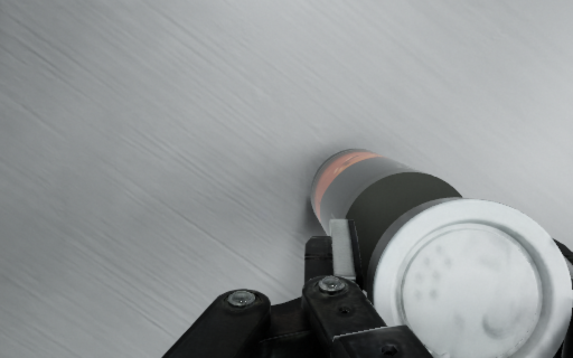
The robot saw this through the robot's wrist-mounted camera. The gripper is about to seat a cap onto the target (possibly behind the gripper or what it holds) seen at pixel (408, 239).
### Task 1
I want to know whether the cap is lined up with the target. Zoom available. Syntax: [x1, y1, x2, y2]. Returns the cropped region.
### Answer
[223, 8, 573, 358]
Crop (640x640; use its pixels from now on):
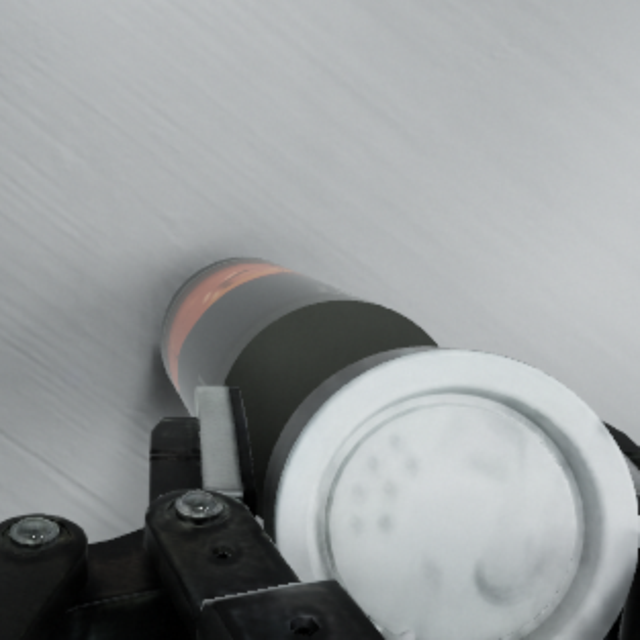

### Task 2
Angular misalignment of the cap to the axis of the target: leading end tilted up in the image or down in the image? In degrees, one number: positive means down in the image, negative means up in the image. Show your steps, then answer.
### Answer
Leading end at [426, 509]
10 mm back along its center line: [449, 526]
If it were straight, that would be at [457, 538]
The difference has a component of 11.6 px up in the image
At about 8.42 px/mm, that's 11.6 / 8.42 = 1.4 mm
Its tail end leans asin(1.4 / 10) = 8° that way, so its leading end points down in the image
So: 8

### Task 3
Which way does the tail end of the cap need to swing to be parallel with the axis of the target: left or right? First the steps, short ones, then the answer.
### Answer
Leading end at [426, 509]
10 mm back along its center line: [449, 526]
If it were straight, that would be at [457, 538]
The difference has a component of 8.0 px left
At about 8.59 px/mm, that's 8.0 / 8.59 = 0.9 mm
Its tail end leans asin(0.9 / 10) = 5° that way, so its leading end points right
So: right
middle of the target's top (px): [339, 423]
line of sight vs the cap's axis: 18°
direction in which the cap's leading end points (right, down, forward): [0.03, -0.01, 1.00]
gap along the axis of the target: 39.9 mm
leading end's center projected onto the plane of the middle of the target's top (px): [338, 426]
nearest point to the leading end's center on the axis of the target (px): [427, 505]
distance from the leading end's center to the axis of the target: 0.5 mm
